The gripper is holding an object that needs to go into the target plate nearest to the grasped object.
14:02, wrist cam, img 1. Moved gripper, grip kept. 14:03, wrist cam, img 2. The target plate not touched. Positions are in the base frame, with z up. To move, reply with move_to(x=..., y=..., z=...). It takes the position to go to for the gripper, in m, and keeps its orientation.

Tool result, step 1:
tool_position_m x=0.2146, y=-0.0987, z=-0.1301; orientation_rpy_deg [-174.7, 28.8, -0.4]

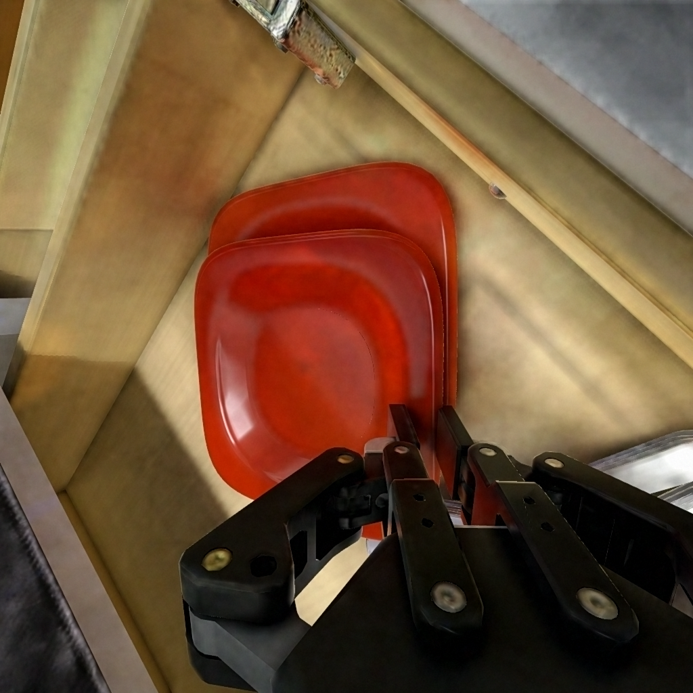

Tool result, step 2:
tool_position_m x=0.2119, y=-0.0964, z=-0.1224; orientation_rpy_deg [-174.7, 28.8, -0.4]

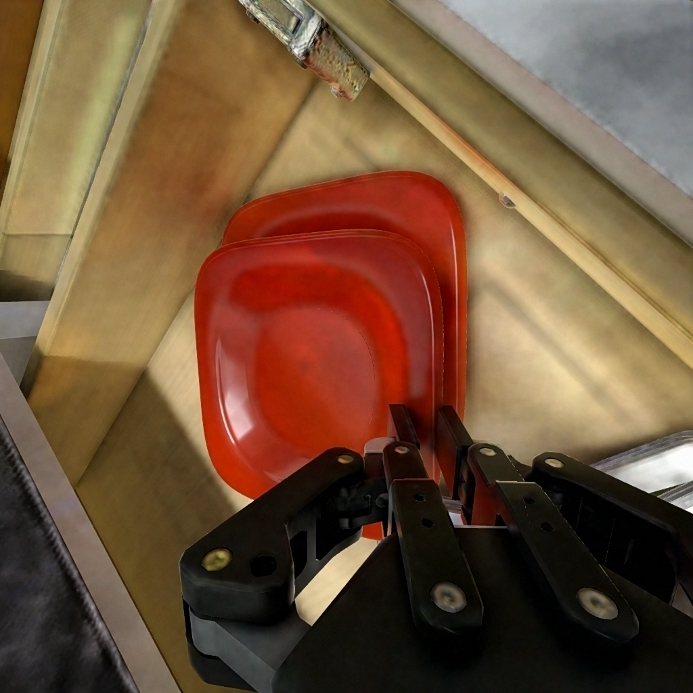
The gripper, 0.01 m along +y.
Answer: move_to(x=0.2119, y=-0.0864, z=-0.1224)
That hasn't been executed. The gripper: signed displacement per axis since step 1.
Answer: x=-0.0027, y=0.0023, z=0.0077
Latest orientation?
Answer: [-174.7, 28.8, -0.4]
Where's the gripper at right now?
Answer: x=0.2119, y=-0.0964, z=-0.1224
